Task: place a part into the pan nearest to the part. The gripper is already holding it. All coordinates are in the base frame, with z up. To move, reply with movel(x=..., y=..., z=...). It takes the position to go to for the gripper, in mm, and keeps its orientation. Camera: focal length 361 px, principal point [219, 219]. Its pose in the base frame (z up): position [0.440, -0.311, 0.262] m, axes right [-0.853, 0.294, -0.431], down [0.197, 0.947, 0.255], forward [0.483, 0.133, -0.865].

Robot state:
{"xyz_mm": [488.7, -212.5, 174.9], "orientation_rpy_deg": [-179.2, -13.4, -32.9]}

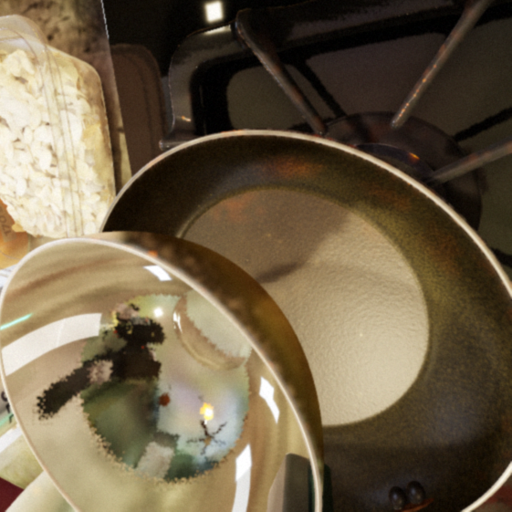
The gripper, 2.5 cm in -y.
movel(x=488.7, y=-237.5, z=174.9)
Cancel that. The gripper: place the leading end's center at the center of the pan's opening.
movel(x=474.9, y=-193.9, z=164.7)
